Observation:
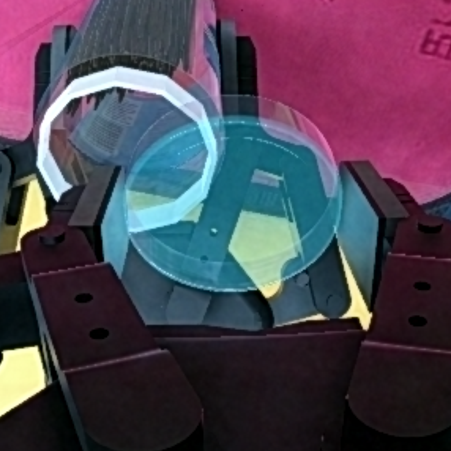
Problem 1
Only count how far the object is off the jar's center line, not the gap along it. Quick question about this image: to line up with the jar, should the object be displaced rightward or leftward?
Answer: It should be displaced leftward.

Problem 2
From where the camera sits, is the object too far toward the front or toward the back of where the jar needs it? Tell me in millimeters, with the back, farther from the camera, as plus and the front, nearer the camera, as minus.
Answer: +1.4 mm
